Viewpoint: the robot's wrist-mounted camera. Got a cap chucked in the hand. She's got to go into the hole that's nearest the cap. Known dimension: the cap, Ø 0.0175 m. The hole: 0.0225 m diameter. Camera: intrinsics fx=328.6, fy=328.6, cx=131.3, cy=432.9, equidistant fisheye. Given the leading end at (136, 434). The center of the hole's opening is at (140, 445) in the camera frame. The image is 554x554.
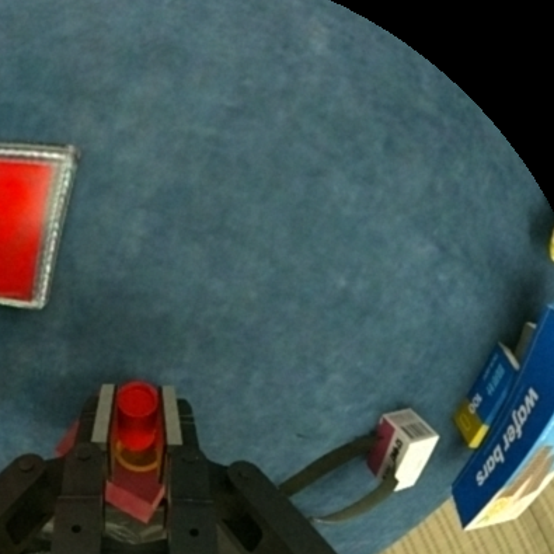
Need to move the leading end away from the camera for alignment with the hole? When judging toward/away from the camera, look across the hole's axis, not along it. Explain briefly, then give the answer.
Leading end at (136, 434), hole at (140, 445)
Gap along the axis ≈ 6.6 mm
Pushed straight in, it lands at (135, 440)
Its miss has a component of 4.9 px away from the camera
Scale that way ≈ 1.78 px/mm
Offset = 4.9 / 1.78 = 2.8 mm
=> No
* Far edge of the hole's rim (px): (141, 426)
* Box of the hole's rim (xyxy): [118, 426, 162, 466]
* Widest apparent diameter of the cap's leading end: 36 px
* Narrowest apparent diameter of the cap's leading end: 31 px
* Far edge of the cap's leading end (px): (137, 419)
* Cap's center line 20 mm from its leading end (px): (137, 412)
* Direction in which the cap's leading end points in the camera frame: [-0.01, 0.47, 0.88]
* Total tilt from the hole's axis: 1 degree
